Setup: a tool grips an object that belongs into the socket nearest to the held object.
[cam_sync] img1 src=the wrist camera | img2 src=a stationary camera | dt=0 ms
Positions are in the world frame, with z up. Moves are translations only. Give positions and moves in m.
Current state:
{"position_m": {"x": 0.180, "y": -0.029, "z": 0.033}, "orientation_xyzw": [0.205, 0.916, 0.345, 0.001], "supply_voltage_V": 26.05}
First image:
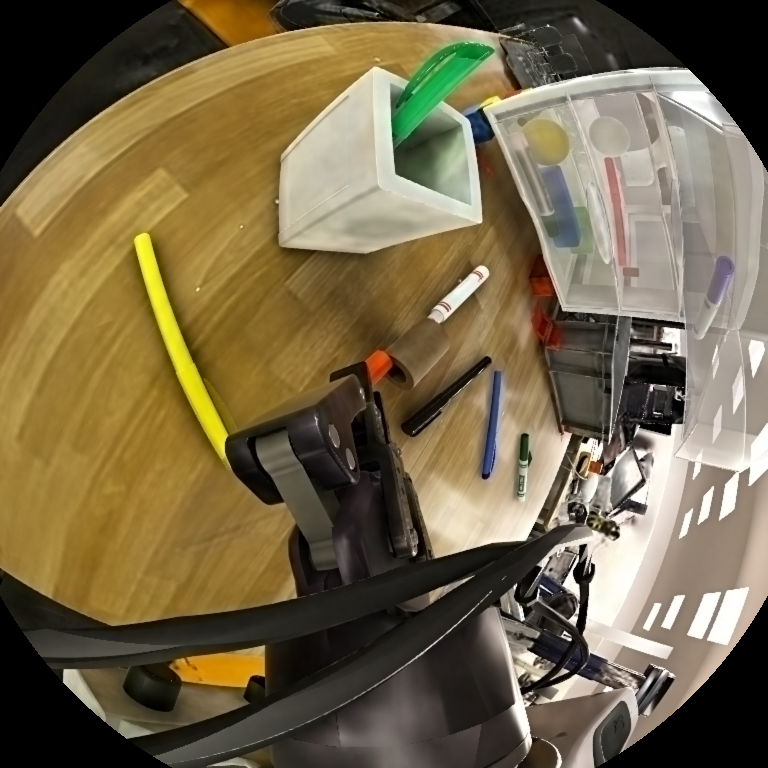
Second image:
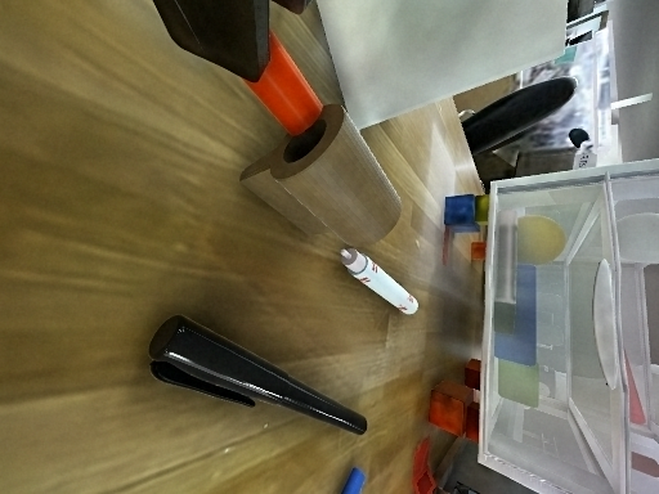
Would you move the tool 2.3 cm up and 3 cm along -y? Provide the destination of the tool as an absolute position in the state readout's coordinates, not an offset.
{"x": 0.180, "y": -0.059, "z": 0.056}

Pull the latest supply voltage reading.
26.05 V
